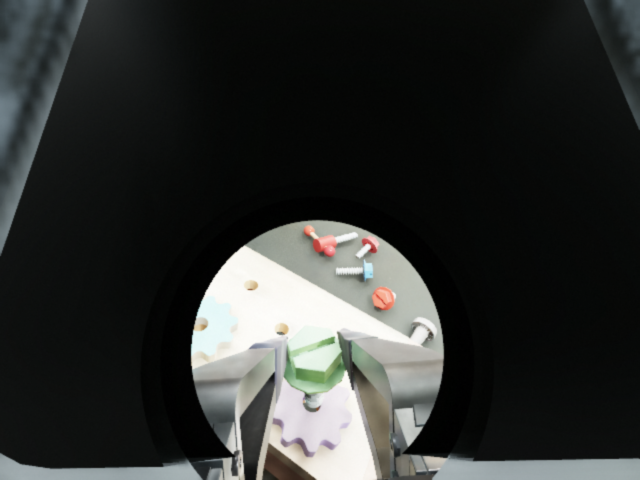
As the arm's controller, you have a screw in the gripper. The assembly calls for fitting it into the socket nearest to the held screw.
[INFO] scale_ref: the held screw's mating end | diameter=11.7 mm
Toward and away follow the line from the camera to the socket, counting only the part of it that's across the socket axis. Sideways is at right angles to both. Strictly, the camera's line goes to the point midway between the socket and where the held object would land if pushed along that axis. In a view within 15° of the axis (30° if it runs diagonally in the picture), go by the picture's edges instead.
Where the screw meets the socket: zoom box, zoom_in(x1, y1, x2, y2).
zoom_in(270, 340, 370, 440)
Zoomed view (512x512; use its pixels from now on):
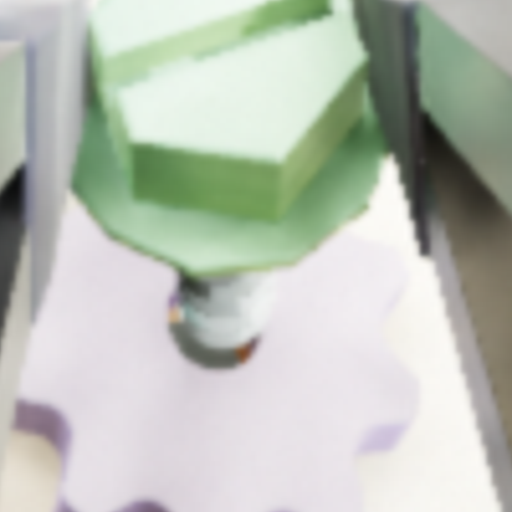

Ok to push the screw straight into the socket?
Not yet. Swing the screw's top 10° to the right and 5° away from the viewer, pivoting on its leading end. Then guide it straight in.

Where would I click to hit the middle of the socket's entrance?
[215, 317]

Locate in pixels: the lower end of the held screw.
[221, 303]

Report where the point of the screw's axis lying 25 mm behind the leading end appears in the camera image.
[221, 201]

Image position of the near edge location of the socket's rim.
[195, 364]

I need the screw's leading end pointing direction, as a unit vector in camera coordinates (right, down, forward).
[-0.01, 0.79, 0.61]

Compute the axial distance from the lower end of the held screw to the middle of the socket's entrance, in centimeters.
0.37

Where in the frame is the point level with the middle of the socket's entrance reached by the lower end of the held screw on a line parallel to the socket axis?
[215, 317]
